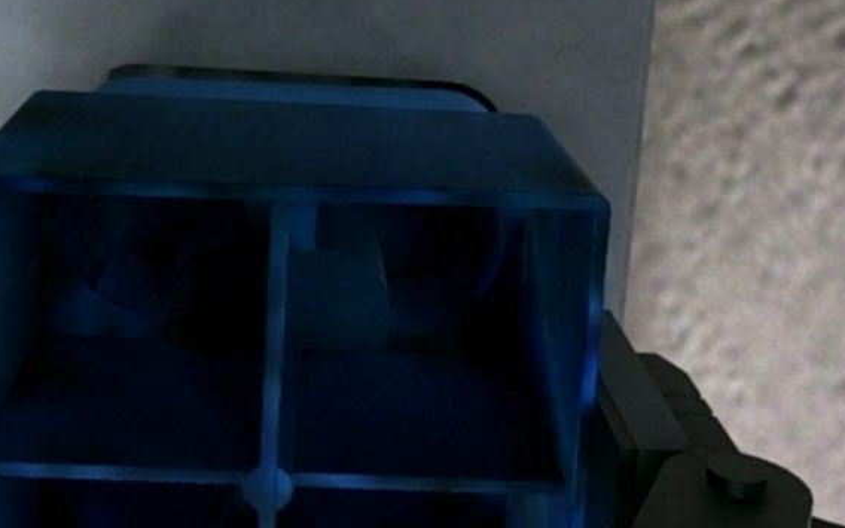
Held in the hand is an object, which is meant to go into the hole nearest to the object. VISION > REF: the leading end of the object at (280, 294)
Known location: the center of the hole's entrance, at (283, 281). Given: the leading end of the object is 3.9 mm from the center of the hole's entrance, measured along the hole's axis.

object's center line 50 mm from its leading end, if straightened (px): (239, 479)
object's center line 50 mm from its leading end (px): (269, 464)
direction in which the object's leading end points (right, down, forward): [0.01, -0.17, 0.99]
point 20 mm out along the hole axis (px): (271, 339)
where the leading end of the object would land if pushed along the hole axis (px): (283, 284)
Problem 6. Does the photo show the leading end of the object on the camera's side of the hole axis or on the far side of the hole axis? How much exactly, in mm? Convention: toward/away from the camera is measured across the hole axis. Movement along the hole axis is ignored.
far side, 0.4 mm
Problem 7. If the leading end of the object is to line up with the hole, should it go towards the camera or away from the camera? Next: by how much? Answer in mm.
towards, 0.4 mm
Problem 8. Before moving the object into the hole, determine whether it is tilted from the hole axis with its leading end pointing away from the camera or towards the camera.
away
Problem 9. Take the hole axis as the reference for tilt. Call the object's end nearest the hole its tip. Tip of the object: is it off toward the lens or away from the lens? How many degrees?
Away from the lens, 3°
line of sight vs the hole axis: 22°
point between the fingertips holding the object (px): (275, 379)
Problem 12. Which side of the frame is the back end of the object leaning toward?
Right
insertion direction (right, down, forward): [0.07, -0.20, 0.98]
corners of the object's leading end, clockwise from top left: (72, 74), (505, 91), (478, 503), (67, 486)
